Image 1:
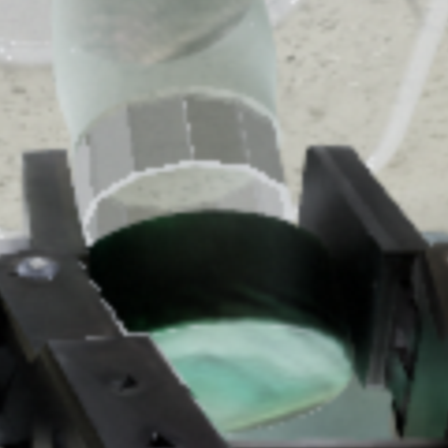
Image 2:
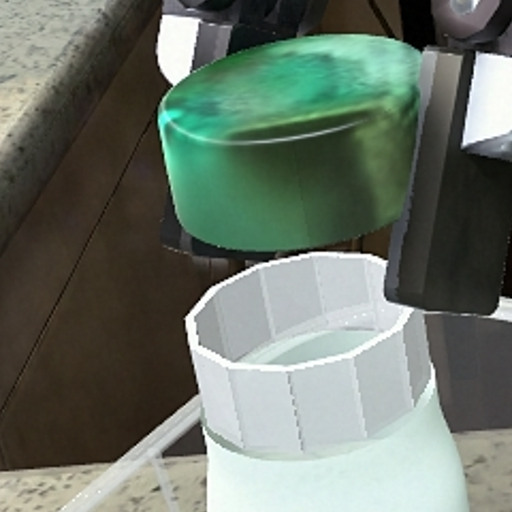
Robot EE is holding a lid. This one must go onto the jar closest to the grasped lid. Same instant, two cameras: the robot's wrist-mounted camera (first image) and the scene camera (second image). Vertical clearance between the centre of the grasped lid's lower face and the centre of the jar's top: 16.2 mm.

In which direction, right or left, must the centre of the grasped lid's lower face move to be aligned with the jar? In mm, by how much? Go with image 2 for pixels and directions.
4.6 mm left
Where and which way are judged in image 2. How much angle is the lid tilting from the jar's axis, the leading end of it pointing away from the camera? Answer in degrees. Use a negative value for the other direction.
0
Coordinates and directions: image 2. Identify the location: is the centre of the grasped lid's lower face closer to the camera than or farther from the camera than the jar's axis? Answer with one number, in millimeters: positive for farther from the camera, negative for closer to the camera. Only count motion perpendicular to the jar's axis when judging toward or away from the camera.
+7.1
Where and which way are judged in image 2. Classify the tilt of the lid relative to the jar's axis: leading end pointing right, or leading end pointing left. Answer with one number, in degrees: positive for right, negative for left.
0
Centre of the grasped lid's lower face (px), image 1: (195, 281)
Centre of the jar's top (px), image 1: (185, 223)
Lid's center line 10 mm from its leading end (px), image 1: (203, 340)
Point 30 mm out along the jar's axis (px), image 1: (210, 387)
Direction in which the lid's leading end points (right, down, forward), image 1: [0.01, -0.80, 0.60]
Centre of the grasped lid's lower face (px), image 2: (311, 187)
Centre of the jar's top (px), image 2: (302, 307)
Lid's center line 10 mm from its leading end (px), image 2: (301, 127)
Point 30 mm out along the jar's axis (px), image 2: (268, 126)
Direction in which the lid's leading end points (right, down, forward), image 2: [0.13, 0.90, 0.42]
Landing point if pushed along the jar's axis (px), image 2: (327, 280)
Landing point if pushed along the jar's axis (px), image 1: (182, 195)
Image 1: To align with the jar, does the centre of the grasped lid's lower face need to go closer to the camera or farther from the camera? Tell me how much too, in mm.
8.5 mm farther
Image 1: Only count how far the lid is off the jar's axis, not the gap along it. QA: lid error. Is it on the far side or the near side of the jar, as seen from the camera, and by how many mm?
Near side, 8.5 mm
